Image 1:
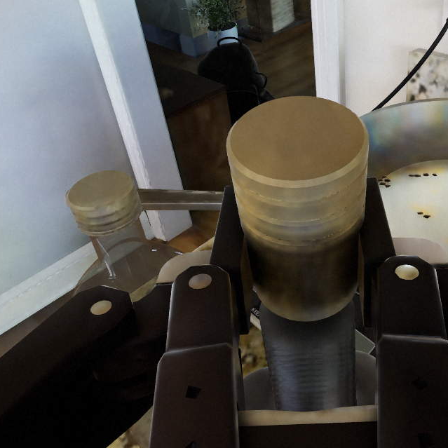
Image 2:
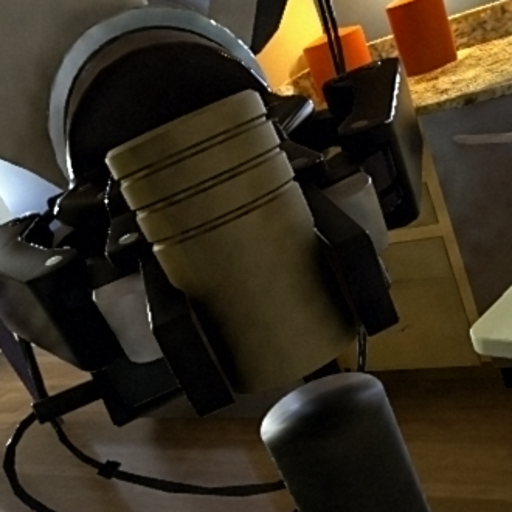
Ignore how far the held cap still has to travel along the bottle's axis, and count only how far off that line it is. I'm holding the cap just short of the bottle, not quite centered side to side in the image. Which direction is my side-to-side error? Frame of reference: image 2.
Leftward.
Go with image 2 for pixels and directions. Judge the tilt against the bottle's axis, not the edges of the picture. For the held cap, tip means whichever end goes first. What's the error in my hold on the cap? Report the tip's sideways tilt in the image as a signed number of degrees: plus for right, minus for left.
2°
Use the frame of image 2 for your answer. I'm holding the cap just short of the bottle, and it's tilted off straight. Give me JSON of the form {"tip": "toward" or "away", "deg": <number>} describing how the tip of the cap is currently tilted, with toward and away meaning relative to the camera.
{"tip": "toward", "deg": 8}
